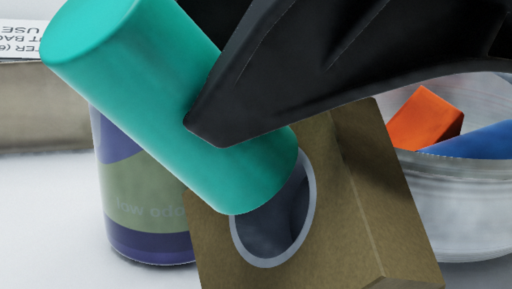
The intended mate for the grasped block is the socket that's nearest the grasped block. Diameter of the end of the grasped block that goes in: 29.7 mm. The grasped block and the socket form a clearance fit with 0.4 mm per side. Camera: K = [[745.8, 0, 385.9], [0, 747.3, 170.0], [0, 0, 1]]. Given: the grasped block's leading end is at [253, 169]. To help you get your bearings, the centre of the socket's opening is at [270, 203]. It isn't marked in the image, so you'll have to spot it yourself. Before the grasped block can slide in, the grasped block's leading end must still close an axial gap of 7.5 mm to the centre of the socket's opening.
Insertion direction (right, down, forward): [0.63, 0.18, 0.75]
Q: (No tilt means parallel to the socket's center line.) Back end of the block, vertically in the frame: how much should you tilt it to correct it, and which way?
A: 24°, down
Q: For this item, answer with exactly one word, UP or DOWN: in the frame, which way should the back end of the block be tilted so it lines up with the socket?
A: DOWN
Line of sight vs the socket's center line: 49 degrees
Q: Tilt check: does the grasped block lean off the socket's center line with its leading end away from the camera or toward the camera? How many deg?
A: 3 degrees away
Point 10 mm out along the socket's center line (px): [242, 197]
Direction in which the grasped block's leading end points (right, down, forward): [0.45, 0.56, 0.69]
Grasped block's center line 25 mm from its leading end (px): [194, 111]
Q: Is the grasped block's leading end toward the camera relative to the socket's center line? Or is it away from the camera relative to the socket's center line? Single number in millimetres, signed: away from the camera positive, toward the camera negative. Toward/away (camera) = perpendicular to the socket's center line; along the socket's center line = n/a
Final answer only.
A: +1
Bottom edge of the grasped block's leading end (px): [224, 215]
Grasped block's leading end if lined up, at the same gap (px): [249, 198]
